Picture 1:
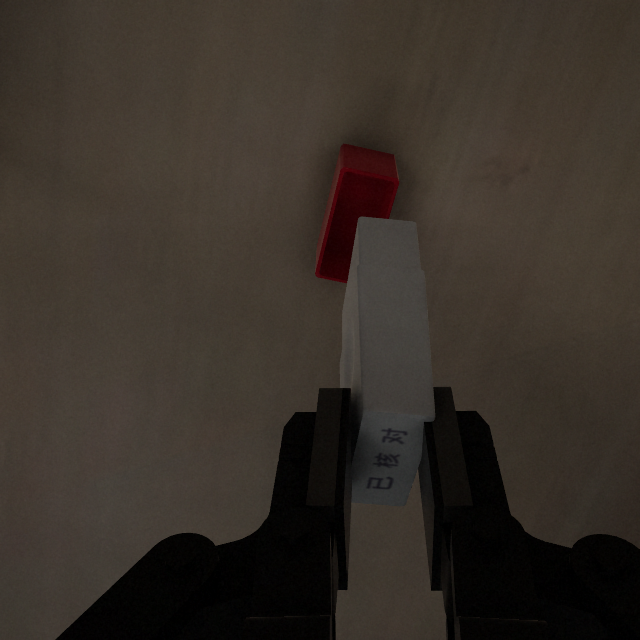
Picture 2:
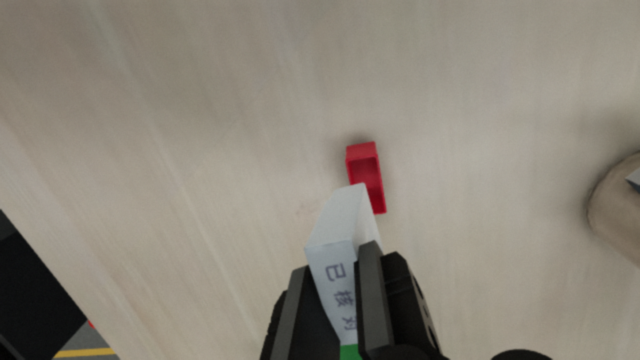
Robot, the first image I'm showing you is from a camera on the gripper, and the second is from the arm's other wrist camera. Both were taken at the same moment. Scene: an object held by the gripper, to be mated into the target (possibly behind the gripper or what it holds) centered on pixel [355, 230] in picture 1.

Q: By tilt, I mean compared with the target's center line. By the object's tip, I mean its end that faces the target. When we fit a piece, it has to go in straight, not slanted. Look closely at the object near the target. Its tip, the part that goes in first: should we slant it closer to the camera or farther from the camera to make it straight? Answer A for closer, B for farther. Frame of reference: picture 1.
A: B
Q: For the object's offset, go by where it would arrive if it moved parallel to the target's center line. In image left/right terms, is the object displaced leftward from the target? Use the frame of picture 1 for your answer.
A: No
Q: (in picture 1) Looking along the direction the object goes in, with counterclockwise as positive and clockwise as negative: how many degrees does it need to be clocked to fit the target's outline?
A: -6°
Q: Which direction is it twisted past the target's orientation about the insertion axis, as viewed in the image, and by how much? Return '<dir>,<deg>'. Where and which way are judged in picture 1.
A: counterclockwise,6
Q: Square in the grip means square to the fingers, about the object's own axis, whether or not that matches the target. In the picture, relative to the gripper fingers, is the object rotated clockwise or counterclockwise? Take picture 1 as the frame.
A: It's rotated clockwise.
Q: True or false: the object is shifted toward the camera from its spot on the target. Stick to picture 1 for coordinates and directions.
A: True
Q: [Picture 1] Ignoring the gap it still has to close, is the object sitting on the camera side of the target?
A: Yes
